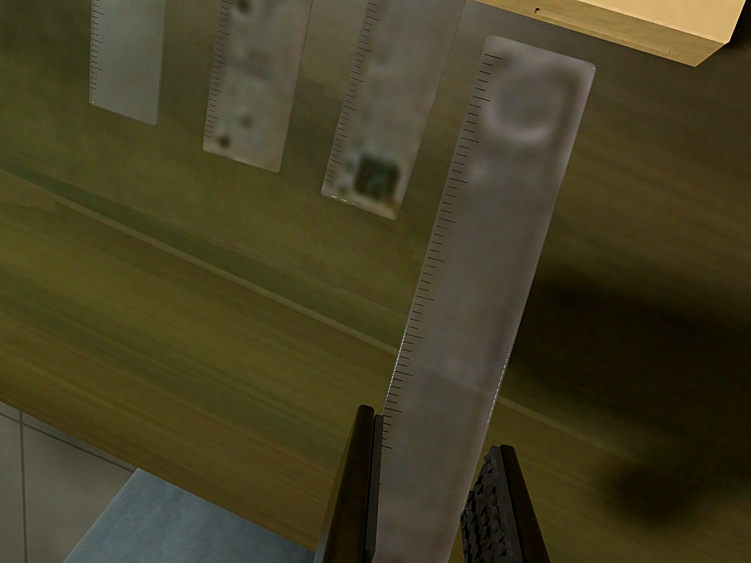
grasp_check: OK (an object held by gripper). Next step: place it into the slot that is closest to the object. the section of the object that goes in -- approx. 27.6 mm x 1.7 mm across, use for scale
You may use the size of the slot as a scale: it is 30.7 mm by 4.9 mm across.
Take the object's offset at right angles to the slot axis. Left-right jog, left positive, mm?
-11.2 mm

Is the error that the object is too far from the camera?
Yes

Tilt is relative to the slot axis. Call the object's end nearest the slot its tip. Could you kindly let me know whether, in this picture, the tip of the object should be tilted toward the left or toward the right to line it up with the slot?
The tip should be tilted toward the right.
